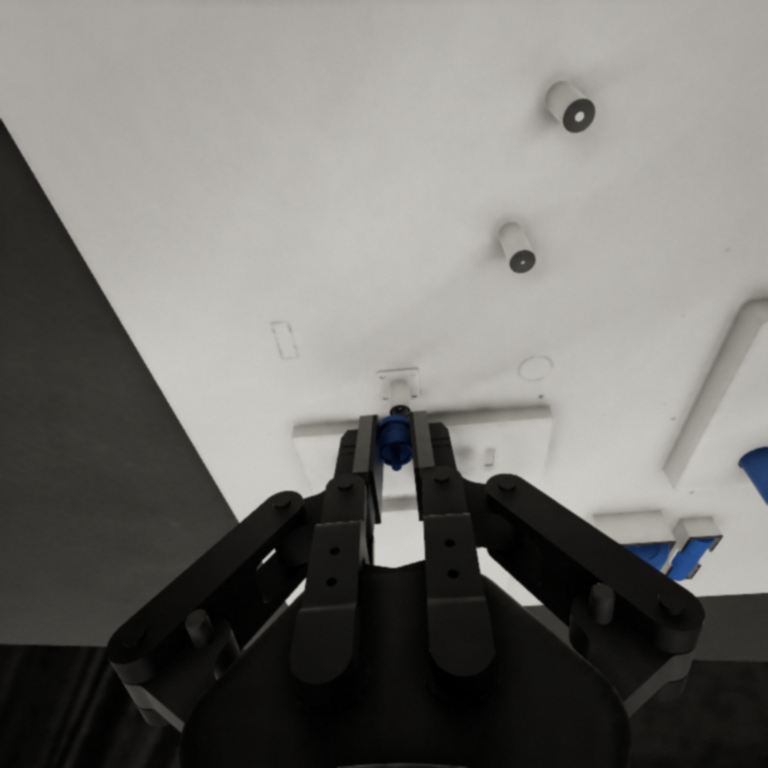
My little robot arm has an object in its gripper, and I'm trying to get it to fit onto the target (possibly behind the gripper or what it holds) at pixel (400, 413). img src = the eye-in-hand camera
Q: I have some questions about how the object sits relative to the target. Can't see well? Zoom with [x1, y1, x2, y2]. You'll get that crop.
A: [330, 390, 460, 520]
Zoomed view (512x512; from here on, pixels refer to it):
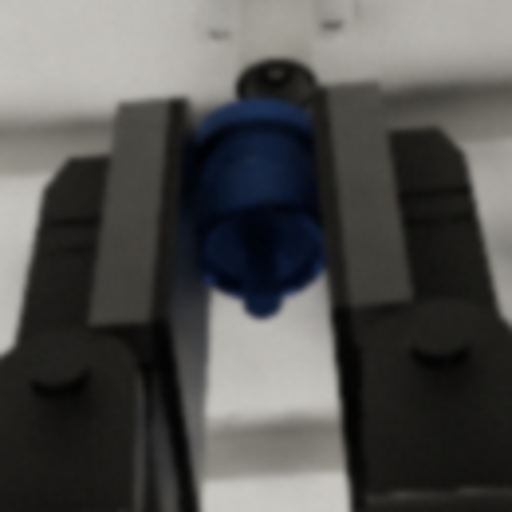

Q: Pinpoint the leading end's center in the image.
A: (257, 150)

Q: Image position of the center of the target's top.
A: (276, 91)

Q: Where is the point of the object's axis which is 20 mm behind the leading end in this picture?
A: (263, 291)

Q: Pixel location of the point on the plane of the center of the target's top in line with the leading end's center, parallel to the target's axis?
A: (256, 111)

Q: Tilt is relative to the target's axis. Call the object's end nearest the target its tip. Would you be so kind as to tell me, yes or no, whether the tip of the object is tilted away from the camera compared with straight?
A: Yes

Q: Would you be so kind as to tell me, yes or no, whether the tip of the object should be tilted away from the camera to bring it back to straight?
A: No

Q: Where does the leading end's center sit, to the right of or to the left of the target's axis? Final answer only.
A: Left

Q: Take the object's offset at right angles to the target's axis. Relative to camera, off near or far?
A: Far
